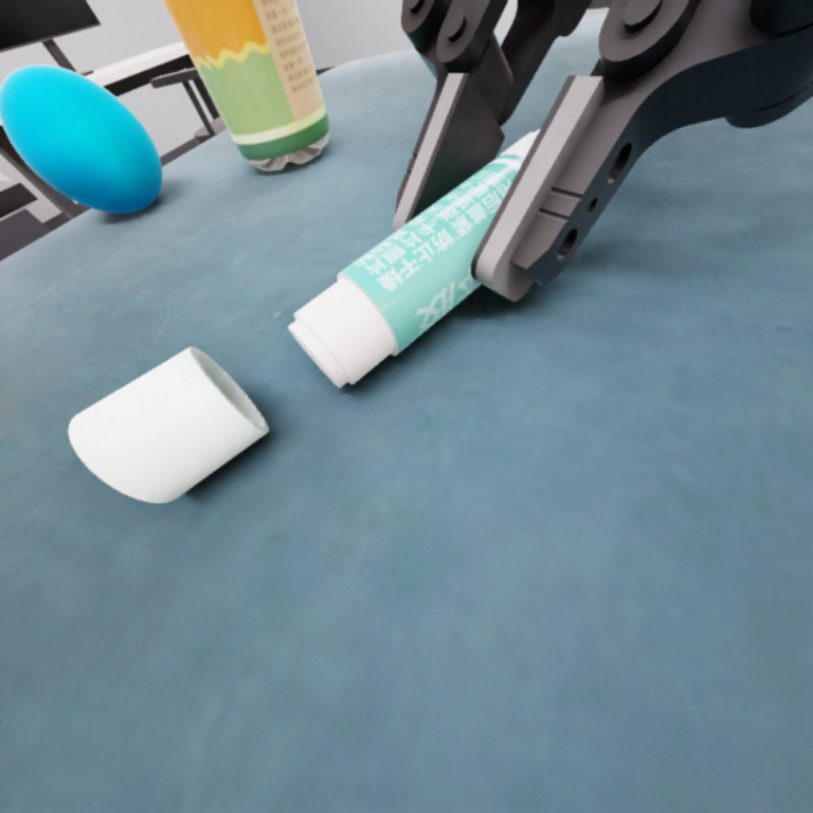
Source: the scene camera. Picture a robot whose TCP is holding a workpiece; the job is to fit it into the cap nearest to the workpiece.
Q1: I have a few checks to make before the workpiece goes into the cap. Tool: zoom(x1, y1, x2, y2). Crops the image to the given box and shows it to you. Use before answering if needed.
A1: zoom(100, 140, 500, 540)
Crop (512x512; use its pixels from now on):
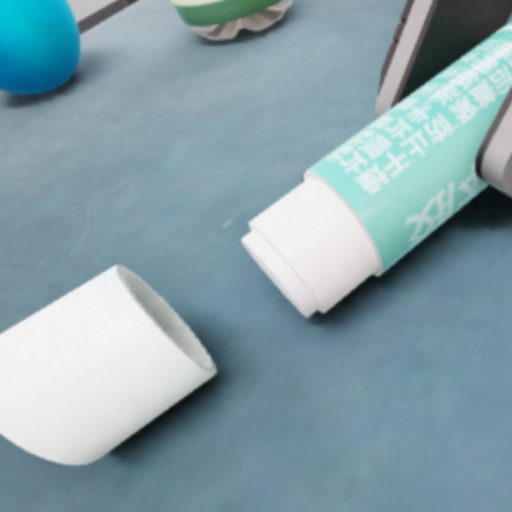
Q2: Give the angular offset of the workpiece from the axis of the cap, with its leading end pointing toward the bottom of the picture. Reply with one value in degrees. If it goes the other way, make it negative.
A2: 4
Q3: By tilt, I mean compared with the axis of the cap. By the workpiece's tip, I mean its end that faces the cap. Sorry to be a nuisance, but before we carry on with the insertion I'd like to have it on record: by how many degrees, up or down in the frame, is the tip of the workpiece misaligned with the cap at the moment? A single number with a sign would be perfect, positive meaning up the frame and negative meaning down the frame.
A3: -4°
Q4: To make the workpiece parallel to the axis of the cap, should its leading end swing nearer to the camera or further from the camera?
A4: nearer
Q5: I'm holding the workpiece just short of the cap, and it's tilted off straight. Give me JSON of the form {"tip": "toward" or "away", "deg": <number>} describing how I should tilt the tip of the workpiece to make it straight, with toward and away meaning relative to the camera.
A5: {"tip": "toward", "deg": 2}
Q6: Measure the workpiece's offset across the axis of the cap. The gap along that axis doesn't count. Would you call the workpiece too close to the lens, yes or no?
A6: Yes
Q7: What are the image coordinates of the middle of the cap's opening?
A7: (171, 321)
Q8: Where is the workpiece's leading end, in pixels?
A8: (274, 280)
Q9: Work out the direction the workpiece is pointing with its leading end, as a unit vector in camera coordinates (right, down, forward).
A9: [-0.74, 0.65, -0.18]
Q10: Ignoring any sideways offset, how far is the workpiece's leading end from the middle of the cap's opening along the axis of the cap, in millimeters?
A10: 19.4 mm
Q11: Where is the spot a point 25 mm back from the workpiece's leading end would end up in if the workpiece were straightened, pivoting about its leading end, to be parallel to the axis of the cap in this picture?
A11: (375, 211)
